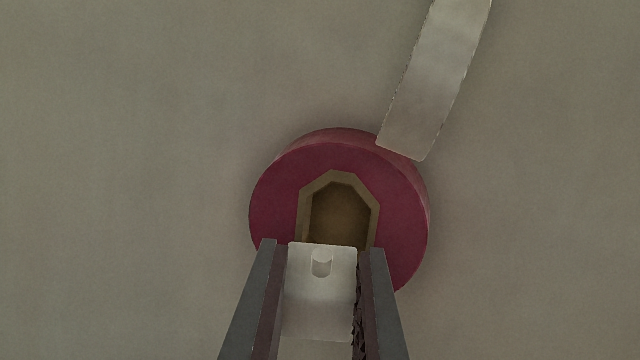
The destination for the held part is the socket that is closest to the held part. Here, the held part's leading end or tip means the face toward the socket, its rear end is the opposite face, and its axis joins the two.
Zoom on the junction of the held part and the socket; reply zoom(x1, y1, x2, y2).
zoom(230, 130, 460, 360)
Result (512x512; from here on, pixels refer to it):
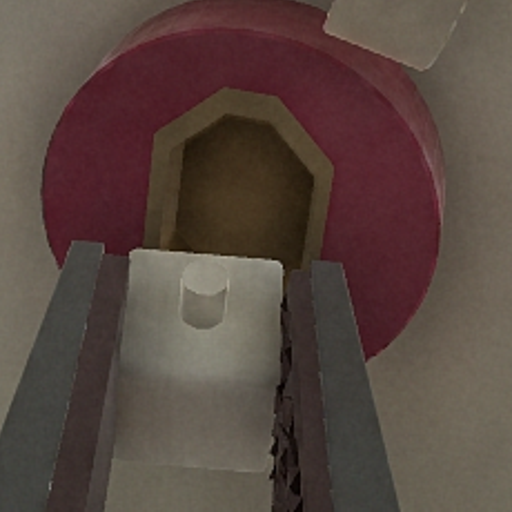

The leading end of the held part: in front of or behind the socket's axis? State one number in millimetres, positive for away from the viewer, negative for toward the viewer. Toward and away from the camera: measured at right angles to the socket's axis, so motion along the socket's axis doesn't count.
-0.2

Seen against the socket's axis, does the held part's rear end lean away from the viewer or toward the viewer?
Away

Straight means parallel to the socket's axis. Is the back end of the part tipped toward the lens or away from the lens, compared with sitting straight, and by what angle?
Away from the lens, 16°

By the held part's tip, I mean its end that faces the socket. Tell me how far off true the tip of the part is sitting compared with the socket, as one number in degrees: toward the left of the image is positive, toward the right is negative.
14°
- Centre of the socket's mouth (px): (234, 221)
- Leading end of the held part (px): (202, 300)
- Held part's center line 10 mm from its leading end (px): (196, 370)
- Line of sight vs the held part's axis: 50°
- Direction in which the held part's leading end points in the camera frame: [0.06, -0.67, 0.74]
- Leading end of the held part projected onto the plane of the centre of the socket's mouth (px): (234, 221)
